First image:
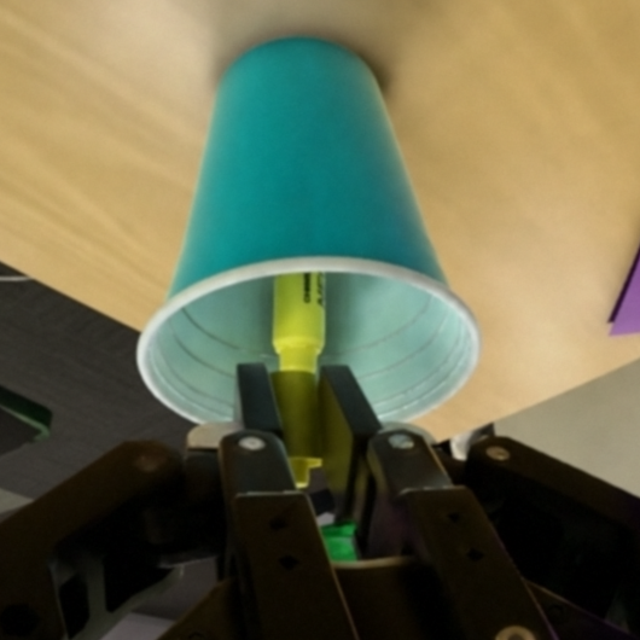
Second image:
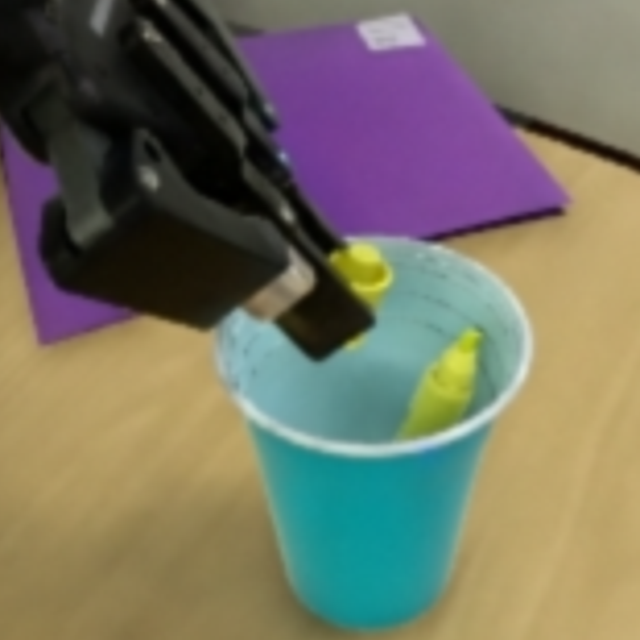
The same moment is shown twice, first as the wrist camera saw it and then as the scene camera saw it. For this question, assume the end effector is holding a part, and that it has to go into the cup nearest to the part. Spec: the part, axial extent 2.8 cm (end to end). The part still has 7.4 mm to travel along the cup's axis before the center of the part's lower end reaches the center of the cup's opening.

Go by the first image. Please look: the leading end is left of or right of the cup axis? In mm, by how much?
6.0 mm left

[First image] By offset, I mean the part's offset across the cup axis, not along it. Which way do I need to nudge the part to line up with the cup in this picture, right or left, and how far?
Right, 6.0 mm

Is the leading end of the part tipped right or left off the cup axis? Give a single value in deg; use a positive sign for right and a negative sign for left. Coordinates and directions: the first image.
-1

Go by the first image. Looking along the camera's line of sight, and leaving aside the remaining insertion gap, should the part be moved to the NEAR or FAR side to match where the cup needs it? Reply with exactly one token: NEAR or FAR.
FAR

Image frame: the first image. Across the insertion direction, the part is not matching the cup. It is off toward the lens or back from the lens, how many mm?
Toward the lens, 11.7 mm.

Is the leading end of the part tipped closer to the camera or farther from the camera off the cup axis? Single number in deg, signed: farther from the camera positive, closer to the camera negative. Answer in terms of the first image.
-14

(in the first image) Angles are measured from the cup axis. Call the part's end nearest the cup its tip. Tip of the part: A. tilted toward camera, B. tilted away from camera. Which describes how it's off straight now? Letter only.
A
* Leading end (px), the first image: [288, 377]
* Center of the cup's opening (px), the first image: [310, 373]
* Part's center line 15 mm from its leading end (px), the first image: [289, 435]
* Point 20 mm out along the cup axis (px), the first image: [312, 440]
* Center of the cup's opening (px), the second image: [372, 329]
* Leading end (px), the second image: [341, 331]
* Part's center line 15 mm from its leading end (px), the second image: [353, 289]
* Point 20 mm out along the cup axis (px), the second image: [375, 277]
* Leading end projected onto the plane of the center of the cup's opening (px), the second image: [340, 350]
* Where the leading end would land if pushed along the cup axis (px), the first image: [288, 352]

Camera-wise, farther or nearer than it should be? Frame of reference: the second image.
Nearer

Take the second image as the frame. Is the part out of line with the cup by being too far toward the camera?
Yes
